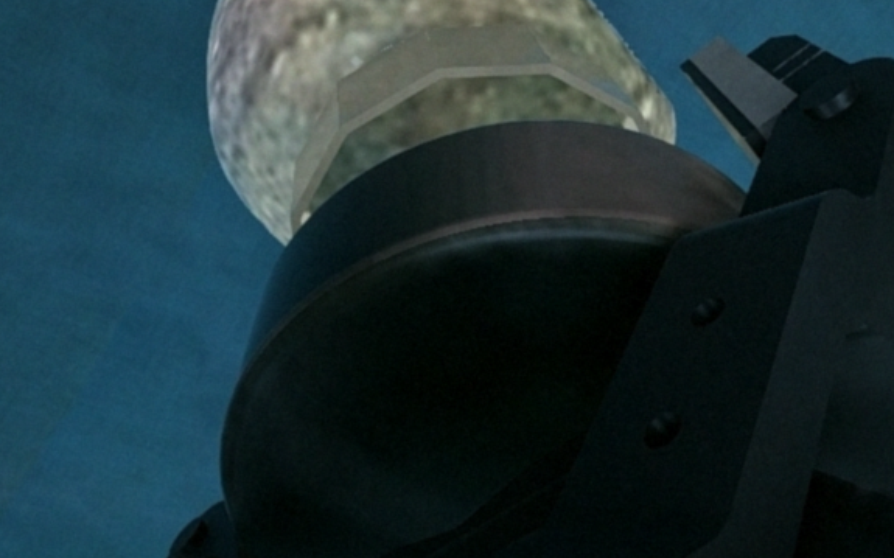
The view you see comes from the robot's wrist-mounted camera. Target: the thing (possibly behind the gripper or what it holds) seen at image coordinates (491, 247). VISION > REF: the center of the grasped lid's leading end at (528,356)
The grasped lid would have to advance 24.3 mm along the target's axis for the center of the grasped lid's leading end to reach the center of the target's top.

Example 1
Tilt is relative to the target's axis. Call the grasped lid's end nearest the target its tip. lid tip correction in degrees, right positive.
-6

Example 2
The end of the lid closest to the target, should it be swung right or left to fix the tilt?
It should be swung left.

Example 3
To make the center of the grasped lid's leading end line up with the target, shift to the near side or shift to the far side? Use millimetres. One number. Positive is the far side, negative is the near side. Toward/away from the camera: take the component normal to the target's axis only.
-0.3
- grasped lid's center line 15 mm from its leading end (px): (543,452)
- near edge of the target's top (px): (435,72)
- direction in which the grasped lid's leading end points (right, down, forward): [-0.06, -0.51, 0.85]
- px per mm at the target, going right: 6.7
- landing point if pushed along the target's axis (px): (494,248)
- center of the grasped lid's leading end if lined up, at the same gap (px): (525,355)
